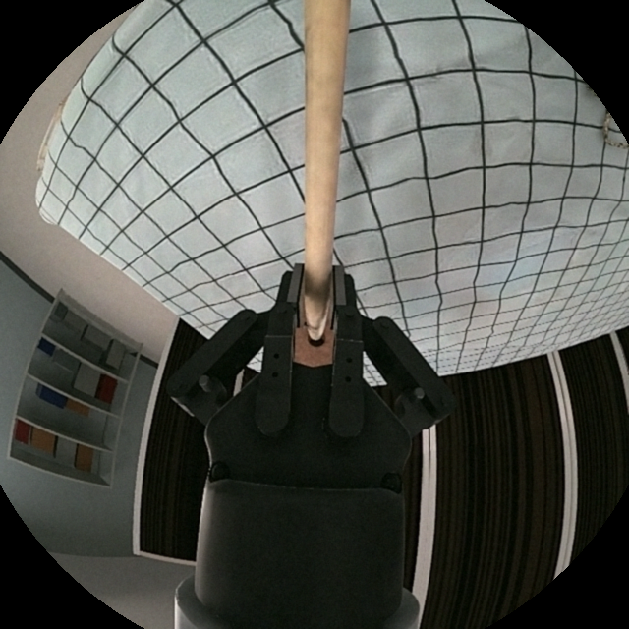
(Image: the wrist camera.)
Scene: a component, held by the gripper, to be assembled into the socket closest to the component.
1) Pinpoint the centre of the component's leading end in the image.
(315, 334)

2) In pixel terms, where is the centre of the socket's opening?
(316, 338)

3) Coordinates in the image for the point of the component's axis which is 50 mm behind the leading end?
(317, 297)

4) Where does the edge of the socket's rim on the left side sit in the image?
(307, 338)

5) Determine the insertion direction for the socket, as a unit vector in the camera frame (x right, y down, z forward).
[0.01, 0.54, 0.84]

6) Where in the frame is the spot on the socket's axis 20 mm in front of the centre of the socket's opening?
(316, 327)

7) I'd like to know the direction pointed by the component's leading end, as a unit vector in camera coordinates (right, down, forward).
[-0.02, 0.59, 0.80]

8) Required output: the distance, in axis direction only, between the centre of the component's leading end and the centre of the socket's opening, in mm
11.5 mm

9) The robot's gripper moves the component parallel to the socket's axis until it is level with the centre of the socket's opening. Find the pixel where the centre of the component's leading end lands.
(315, 340)

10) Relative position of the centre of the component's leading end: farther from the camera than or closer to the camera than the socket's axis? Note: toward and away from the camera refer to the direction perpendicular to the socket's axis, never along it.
Closer

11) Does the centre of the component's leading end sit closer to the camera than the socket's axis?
Yes

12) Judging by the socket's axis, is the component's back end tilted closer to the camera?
No

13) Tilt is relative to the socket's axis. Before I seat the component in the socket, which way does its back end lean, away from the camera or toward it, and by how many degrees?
Away from the camera, by 4 degrees.

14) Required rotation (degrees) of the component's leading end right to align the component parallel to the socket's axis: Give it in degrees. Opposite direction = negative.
2
